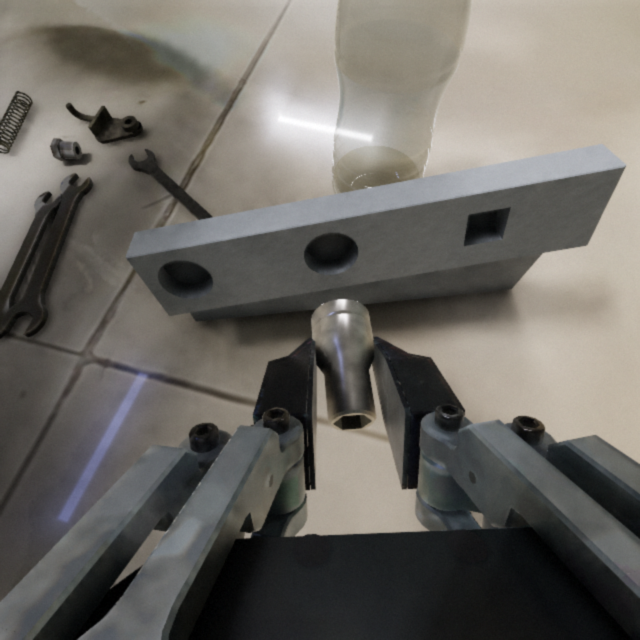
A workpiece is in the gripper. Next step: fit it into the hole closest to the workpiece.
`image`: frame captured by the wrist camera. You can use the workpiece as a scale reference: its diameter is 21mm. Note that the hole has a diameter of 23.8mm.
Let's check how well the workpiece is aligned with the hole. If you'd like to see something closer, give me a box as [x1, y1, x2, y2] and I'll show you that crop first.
[160, 150, 450, 440]
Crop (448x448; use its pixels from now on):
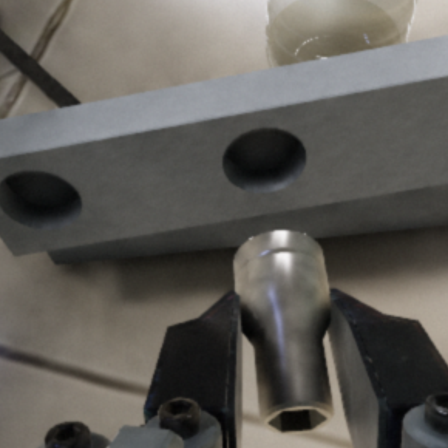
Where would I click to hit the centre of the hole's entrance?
(264, 162)
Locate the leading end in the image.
(277, 253)
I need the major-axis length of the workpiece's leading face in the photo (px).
84
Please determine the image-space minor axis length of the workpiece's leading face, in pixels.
52
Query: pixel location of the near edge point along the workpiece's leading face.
(273, 225)
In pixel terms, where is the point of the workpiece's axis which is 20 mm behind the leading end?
(286, 324)
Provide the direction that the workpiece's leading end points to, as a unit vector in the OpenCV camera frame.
[-0.06, -0.79, 0.61]
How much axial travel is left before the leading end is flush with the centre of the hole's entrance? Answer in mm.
37.0 mm
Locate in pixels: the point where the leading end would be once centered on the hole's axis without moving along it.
(278, 262)
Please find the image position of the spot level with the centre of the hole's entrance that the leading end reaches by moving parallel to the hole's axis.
(263, 152)
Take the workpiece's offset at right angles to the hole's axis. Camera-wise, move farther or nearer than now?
Farther
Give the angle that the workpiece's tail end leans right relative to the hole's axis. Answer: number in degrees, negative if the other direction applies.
-0.9
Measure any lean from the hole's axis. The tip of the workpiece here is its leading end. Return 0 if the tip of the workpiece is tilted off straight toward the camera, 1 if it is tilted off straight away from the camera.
0
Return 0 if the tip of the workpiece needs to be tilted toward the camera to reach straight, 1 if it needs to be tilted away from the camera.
1
